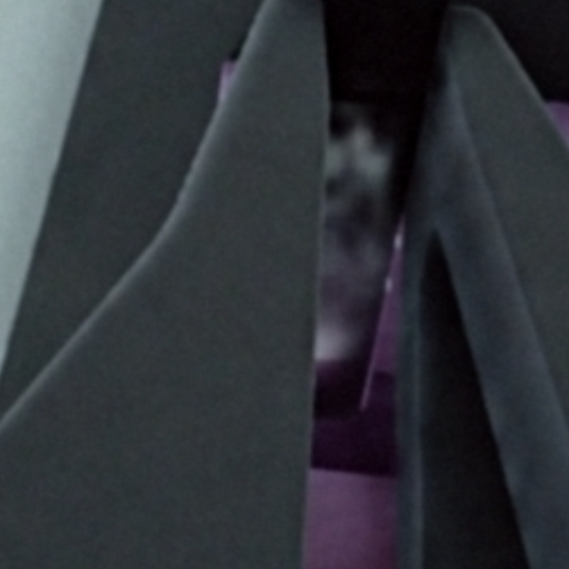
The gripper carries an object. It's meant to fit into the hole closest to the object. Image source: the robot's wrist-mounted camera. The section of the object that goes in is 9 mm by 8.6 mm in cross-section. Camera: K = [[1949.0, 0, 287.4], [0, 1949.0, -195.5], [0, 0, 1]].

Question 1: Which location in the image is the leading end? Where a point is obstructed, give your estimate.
(305, 382)

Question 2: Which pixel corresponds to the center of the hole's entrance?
(346, 417)

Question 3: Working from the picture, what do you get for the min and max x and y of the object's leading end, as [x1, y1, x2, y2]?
[249, 337, 362, 429]

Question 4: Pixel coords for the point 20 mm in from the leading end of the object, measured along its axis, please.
(343, 187)

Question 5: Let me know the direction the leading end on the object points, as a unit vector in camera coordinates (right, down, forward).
[-0.13, 0.85, 0.51]

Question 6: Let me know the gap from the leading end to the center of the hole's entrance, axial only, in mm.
1.2

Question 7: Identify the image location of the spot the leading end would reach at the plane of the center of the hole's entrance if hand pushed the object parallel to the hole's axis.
(303, 395)

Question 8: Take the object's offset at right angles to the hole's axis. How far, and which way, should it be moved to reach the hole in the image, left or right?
3.6 mm right

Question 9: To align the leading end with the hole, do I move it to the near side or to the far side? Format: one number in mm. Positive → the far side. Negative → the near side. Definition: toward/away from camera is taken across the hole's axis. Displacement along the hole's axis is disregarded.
-1.5

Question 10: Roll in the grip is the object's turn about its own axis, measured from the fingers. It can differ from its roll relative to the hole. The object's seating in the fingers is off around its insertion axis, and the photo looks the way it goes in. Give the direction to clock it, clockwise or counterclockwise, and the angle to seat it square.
clockwise, 6°

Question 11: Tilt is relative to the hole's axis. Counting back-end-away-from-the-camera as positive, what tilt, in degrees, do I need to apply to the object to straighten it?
9 degrees

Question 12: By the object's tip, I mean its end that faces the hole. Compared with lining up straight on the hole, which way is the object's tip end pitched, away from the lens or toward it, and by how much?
Away from the lens, 9°

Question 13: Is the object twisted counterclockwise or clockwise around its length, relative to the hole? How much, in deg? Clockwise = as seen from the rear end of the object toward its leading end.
6° counterclockwise

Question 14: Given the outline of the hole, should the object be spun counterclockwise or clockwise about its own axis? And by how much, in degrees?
6° clockwise
